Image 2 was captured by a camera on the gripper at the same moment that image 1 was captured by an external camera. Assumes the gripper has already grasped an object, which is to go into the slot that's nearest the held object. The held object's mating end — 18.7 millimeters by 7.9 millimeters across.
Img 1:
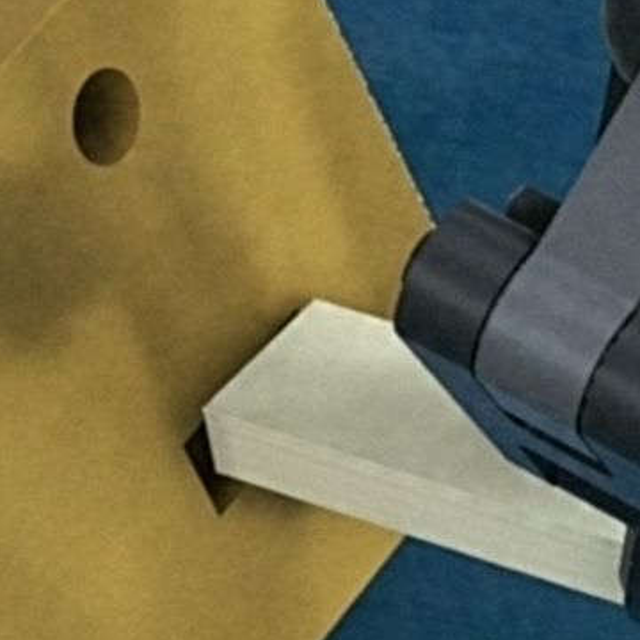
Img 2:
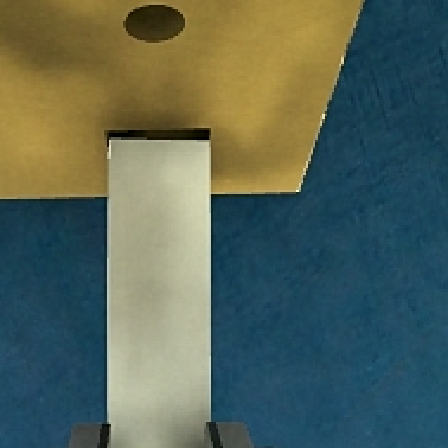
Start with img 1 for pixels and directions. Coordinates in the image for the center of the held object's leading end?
(266, 384)
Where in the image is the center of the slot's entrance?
(258, 412)
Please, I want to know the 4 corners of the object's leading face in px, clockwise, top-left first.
(203, 407), (315, 299), (327, 362), (216, 471)
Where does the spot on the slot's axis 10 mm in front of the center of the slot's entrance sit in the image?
(335, 423)
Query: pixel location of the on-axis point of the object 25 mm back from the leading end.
(476, 451)
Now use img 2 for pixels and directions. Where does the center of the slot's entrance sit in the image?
(157, 141)
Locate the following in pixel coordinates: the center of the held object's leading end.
(157, 145)
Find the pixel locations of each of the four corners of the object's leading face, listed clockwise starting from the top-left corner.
(110, 138), (209, 140), (202, 152), (108, 150)
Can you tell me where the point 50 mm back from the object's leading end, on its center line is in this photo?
(157, 408)
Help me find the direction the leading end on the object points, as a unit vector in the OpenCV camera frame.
[0.00, -1.00, 0.08]
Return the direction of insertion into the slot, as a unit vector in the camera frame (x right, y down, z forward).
[0.00, -0.96, 0.27]
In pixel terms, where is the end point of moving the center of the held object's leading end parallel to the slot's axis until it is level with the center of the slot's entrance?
(157, 131)
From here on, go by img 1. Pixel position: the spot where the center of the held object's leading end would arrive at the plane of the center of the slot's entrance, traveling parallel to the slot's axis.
(242, 381)
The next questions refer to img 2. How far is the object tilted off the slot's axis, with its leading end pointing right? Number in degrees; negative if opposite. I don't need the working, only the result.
+1
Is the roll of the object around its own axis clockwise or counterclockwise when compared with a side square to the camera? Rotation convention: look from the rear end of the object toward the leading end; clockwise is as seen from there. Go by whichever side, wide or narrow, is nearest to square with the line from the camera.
Clockwise
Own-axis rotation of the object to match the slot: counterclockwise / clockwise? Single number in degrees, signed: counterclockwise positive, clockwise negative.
+7
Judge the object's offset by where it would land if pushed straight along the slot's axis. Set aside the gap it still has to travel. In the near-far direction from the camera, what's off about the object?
It's too near the camera.
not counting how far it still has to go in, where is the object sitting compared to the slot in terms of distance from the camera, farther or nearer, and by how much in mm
nearer, 4.0 mm
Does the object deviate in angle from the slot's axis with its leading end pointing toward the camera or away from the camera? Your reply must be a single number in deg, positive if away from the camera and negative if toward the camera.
-11
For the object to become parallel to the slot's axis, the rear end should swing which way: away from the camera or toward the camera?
Toward
